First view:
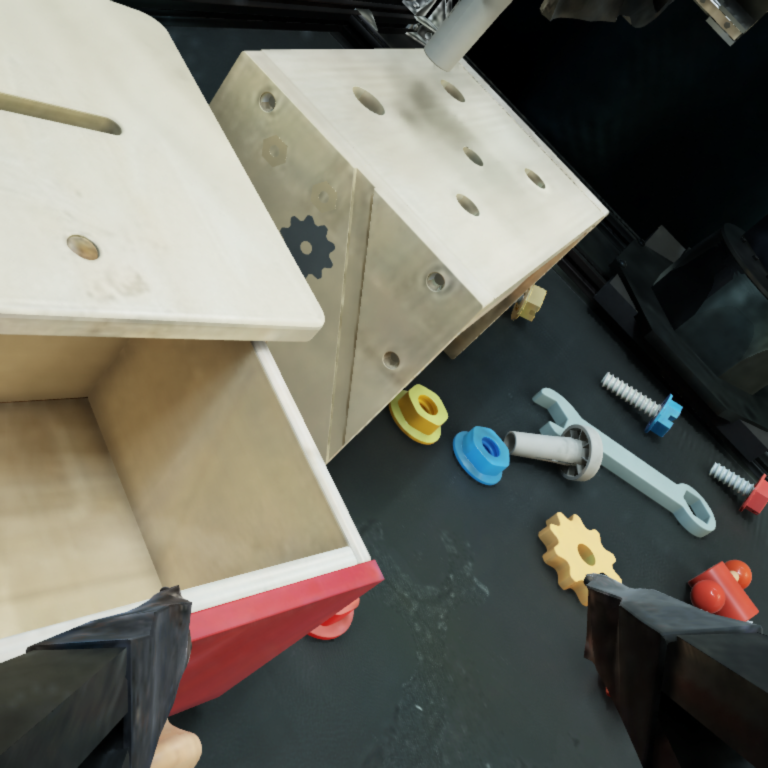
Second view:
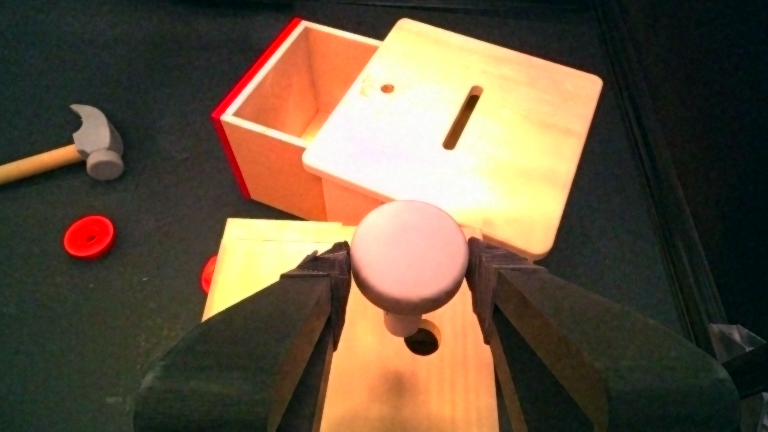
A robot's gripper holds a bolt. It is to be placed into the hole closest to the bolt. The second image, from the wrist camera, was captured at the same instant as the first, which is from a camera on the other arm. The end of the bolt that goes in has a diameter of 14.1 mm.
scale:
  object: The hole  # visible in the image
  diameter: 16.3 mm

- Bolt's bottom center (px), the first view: [436, 59]
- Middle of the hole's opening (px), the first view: [368, 100]
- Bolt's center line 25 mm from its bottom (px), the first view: [478, 7]
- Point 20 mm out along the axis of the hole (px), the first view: [398, 61]
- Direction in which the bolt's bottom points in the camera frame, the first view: [-0.60, 0.58, 0.55]
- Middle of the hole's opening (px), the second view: [422, 336]
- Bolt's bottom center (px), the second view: [402, 320]
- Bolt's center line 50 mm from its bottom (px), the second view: [408, 255]
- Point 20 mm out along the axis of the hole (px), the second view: [427, 320]
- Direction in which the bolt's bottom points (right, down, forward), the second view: [-0.01, 0.55, 0.83]
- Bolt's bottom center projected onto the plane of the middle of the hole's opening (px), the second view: [398, 345]
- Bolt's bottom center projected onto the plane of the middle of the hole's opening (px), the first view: [390, 118]

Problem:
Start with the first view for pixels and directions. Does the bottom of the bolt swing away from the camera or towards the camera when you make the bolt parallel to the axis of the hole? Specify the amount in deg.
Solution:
Towards, 1.0 degrees
